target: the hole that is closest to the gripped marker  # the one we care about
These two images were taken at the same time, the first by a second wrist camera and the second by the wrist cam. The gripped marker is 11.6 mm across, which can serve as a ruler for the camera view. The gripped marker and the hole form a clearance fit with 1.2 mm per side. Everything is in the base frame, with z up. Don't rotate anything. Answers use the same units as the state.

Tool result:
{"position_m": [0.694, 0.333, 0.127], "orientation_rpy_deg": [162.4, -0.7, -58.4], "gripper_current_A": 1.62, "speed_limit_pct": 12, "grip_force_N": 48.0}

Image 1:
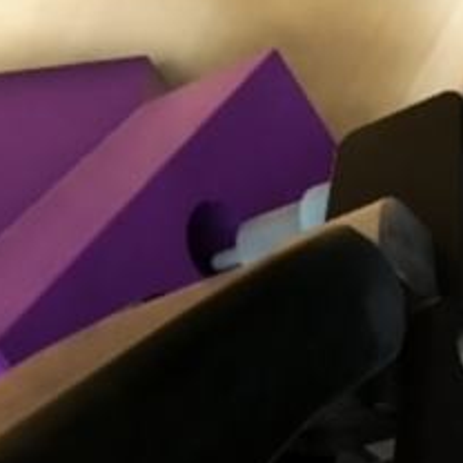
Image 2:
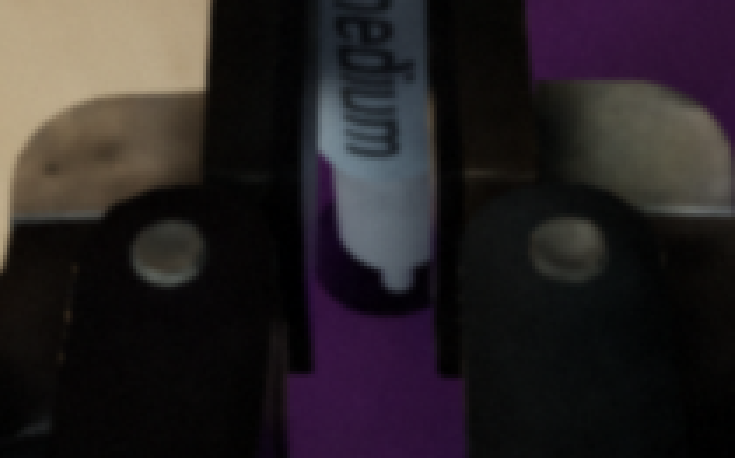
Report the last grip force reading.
48.0 N
